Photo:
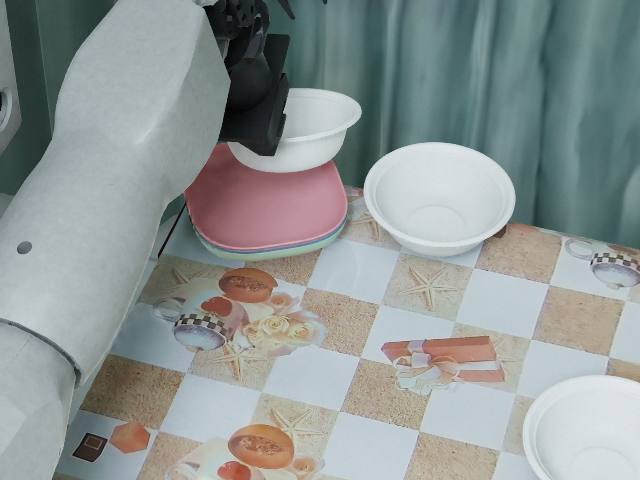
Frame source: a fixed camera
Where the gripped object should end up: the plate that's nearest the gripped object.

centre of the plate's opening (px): (264, 189)
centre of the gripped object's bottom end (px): (287, 158)
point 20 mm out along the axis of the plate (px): (264, 173)
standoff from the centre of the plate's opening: 29 mm
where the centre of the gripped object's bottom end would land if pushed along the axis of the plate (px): (286, 181)
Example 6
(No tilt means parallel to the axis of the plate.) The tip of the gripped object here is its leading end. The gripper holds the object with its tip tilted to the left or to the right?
The tip is tilted to the right.
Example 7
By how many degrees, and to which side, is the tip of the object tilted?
4° to the right
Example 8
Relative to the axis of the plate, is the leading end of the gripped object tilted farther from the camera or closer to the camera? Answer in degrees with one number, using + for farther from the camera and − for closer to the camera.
-21
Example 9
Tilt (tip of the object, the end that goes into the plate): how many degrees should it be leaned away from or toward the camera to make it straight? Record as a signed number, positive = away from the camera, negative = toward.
21°
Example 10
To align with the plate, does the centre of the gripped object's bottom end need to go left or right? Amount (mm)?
21 mm left
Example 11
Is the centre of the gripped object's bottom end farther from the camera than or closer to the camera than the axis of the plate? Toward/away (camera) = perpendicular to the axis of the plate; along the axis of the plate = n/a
farther
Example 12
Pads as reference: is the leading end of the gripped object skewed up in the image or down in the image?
down
